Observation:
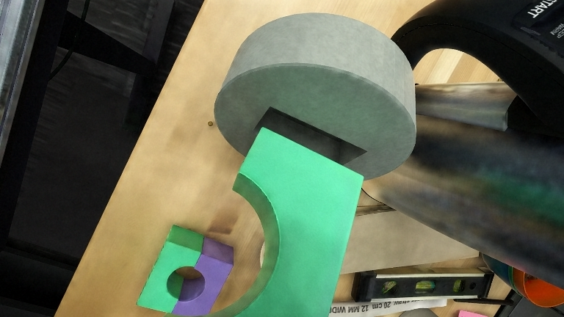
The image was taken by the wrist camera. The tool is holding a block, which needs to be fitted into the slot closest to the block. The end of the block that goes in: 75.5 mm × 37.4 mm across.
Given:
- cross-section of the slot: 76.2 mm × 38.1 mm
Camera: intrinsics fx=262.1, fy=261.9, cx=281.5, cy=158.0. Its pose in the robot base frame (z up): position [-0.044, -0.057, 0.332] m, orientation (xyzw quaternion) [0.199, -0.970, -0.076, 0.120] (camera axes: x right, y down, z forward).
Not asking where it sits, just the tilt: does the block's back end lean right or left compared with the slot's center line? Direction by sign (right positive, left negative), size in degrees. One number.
-9

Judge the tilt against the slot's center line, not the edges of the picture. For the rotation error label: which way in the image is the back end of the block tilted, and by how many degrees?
Left, 9°

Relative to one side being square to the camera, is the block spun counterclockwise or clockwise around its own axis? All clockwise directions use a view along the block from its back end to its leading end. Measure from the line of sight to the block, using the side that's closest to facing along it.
clockwise

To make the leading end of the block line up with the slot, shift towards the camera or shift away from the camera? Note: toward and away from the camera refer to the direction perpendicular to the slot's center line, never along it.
towards

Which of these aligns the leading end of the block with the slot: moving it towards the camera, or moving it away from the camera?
towards

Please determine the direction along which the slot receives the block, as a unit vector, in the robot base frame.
[0.00, -0.82, -0.57]

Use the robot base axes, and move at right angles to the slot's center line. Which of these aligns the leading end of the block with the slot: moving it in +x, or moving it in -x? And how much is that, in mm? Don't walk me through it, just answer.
+x, 2.3 mm

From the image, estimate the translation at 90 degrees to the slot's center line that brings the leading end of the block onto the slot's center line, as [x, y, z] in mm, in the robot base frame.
[2.3, -2.2, 3.1]

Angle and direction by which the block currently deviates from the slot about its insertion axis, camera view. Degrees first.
8° counterclockwise

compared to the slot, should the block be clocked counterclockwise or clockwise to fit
clockwise
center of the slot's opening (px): [307, 141]
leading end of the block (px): [304, 161]
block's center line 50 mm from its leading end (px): [278, 226]
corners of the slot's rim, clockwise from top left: [269, 105], [367, 151], [336, 169], [251, 132]
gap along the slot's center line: 14.4 mm
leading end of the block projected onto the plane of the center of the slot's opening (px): [308, 145]
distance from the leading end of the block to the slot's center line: 4.4 mm
